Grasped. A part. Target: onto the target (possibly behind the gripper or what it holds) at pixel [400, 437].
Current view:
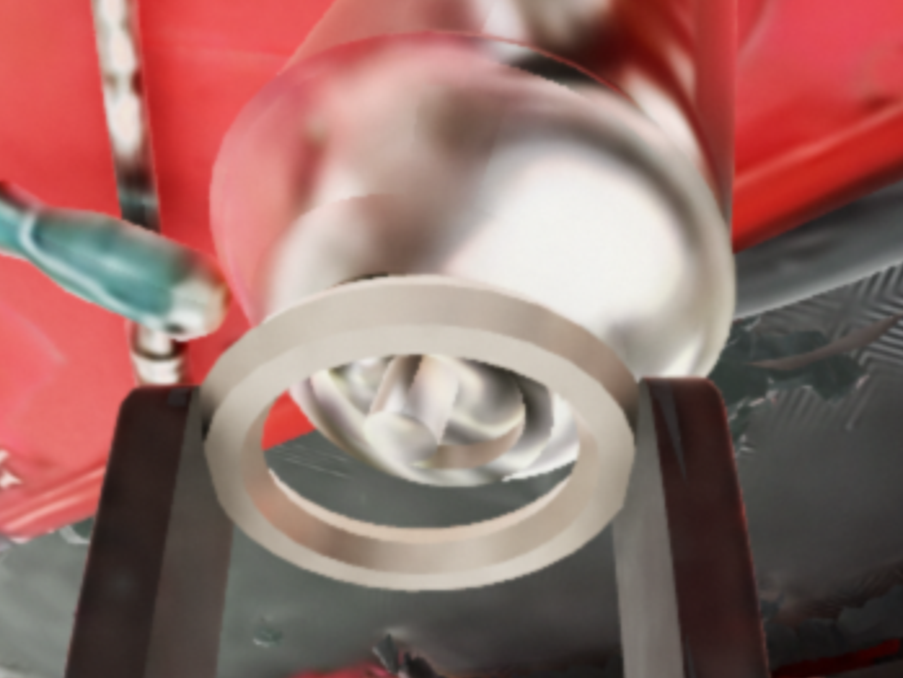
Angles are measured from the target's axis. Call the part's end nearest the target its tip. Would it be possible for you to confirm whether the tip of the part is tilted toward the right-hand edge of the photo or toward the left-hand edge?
It is tilted toward the left-hand edge.

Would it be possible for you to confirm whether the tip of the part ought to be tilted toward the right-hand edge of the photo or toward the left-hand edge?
It ought to be tilted toward the right-hand edge.

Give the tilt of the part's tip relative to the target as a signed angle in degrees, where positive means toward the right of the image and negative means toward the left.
-15°

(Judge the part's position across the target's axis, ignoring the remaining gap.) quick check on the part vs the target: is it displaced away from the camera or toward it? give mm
toward the camera, 10.3 mm

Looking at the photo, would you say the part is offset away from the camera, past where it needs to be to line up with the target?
No

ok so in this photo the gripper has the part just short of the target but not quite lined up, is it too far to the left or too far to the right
too far to the right

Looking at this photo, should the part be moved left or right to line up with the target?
It should be moved left.

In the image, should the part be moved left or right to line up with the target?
Left

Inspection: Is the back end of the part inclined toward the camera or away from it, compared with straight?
The back end is inclined 4° toward the camera.

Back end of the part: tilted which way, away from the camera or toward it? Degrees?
Toward the camera, 4°

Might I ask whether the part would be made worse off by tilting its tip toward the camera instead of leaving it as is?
No
